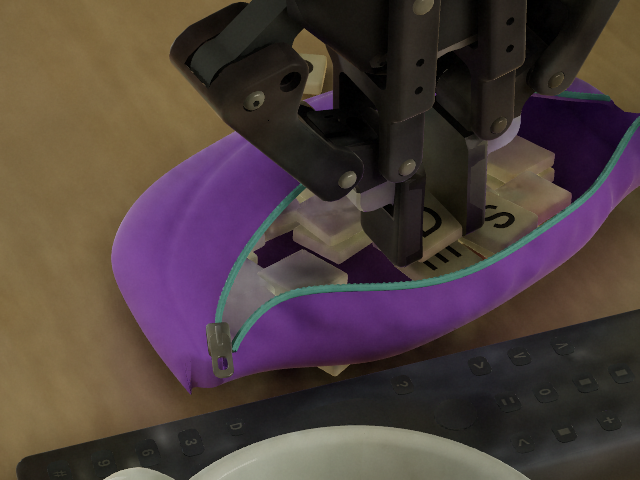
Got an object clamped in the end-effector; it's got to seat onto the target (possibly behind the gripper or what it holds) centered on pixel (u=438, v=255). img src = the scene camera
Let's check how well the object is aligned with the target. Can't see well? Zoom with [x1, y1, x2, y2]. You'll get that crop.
[320, 100, 560, 340]
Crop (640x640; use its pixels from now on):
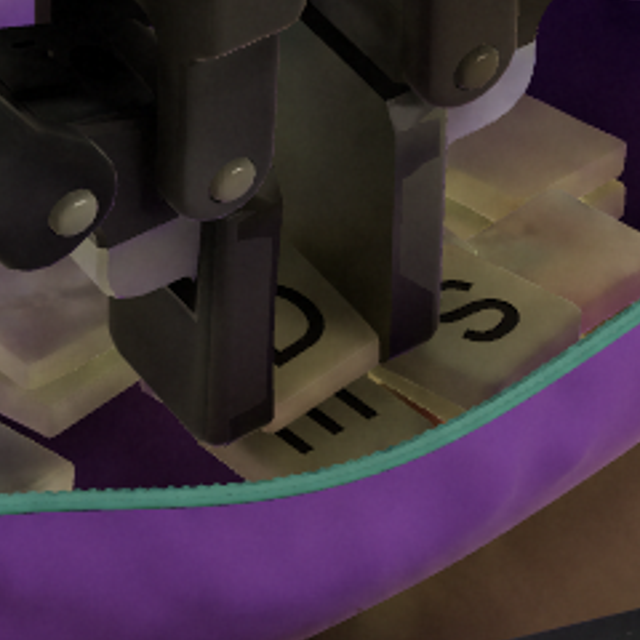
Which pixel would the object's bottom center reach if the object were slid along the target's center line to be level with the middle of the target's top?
(273, 378)
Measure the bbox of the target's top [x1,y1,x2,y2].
[189, 337, 442, 495]
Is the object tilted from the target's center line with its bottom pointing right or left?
Right
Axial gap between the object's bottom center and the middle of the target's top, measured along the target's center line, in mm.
4.1 mm
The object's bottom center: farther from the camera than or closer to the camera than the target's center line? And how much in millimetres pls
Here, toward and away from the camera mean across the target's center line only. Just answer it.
Farther, 5.7 mm
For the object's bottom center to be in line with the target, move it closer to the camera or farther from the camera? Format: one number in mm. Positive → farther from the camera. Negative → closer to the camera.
-5.7
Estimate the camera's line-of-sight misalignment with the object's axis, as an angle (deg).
43°
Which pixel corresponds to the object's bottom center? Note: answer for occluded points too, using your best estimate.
(275, 348)
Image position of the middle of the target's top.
(316, 414)
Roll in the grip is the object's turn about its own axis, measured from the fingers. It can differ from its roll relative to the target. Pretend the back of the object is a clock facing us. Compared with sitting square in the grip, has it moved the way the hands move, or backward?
It has moved backward, 8°.
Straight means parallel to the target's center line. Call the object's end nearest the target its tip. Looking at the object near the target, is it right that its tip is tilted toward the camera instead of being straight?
No
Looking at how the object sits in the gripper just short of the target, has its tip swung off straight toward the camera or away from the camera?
Its tip has swung 9° away from the camera.
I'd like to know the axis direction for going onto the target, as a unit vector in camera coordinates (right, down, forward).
[-0.02, 0.78, 0.62]
